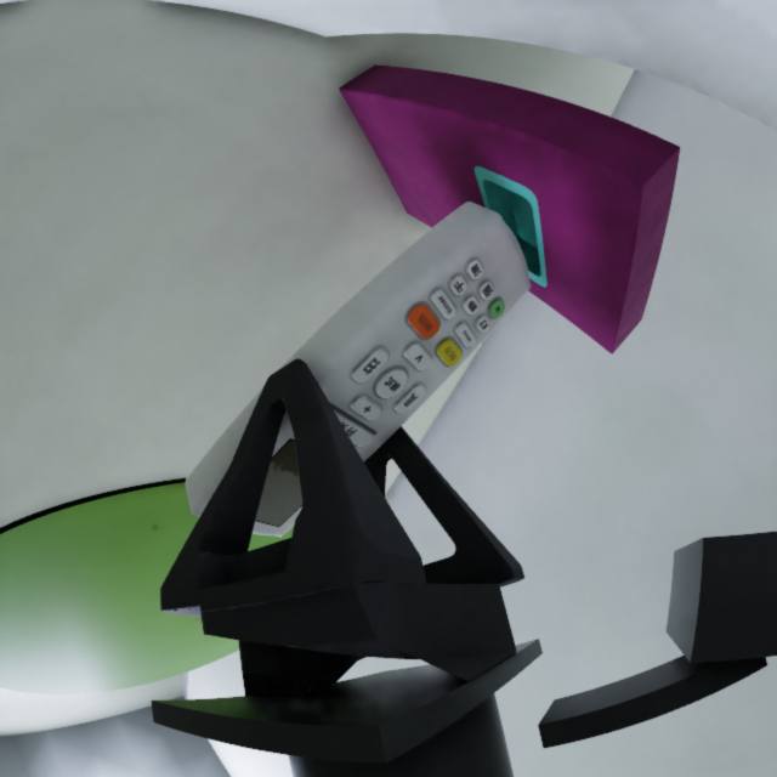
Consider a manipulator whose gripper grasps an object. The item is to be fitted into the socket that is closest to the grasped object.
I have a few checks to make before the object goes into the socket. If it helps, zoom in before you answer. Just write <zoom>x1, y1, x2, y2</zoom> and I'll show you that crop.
<zoom>150, 60, 620, 530</zoom>
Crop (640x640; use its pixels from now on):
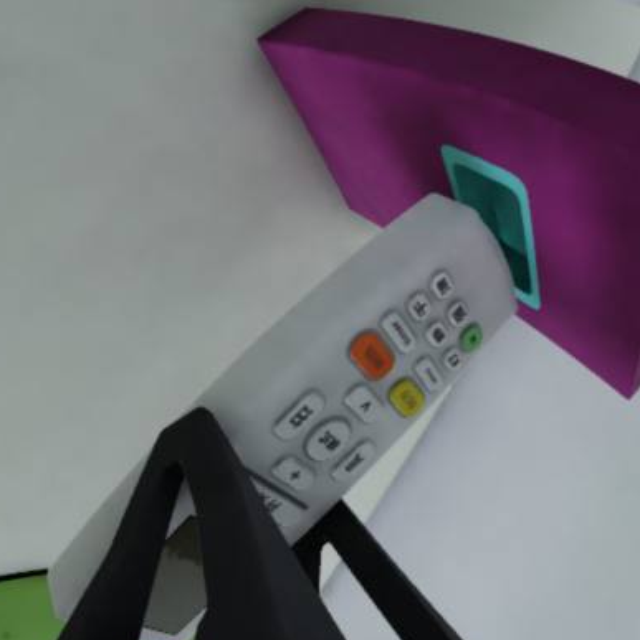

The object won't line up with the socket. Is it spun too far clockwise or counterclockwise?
It's spun 9° too far counterclockwise.

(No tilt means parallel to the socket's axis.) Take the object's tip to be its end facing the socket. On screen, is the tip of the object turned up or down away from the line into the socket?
up

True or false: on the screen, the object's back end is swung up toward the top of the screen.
False

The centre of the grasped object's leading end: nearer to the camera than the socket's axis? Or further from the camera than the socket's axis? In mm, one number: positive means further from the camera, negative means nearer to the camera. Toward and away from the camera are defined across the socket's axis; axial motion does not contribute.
1

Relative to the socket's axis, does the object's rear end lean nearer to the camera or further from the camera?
Further

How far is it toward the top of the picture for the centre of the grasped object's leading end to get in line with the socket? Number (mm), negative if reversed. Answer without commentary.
1

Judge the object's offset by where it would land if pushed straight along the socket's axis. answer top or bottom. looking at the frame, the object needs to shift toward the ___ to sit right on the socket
top

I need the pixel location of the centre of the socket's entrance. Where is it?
(495, 232)

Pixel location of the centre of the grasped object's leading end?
(484, 246)

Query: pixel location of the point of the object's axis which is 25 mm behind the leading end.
(420, 307)

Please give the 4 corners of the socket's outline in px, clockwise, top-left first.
(450, 159), (518, 192), (532, 298), (478, 263)

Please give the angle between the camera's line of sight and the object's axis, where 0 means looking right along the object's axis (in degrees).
69°

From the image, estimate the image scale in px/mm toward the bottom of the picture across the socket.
3.7

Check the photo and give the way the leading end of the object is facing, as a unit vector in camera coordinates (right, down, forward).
[0.71, -0.70, -0.10]

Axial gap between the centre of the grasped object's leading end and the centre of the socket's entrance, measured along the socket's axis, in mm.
5 mm

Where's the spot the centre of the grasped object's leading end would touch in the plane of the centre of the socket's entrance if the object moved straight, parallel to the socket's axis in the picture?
(496, 235)

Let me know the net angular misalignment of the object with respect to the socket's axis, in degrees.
4°
